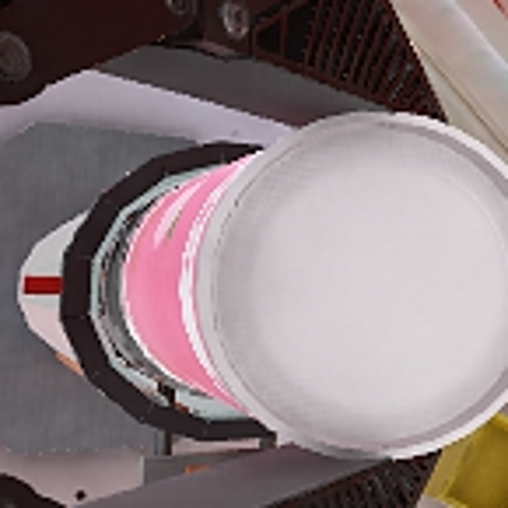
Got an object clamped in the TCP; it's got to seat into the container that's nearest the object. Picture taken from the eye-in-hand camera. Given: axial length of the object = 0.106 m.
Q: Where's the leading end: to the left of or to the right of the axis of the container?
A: right

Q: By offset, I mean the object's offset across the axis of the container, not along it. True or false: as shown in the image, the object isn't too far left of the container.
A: True
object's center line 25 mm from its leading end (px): [281, 282]

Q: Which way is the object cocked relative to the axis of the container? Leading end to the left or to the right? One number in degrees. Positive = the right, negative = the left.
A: 0.6
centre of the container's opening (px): [244, 291]

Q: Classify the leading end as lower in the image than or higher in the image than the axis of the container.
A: higher
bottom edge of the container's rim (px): [242, 418]

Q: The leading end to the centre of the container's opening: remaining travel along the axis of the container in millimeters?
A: Hard to tell when looking along the axis: roughly 0 to 7 mm. A side view would settle it.
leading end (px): [257, 281]
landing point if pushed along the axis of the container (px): [256, 281]
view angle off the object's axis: 11.9 degrees
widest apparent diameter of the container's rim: 280 px
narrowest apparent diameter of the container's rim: 250 px
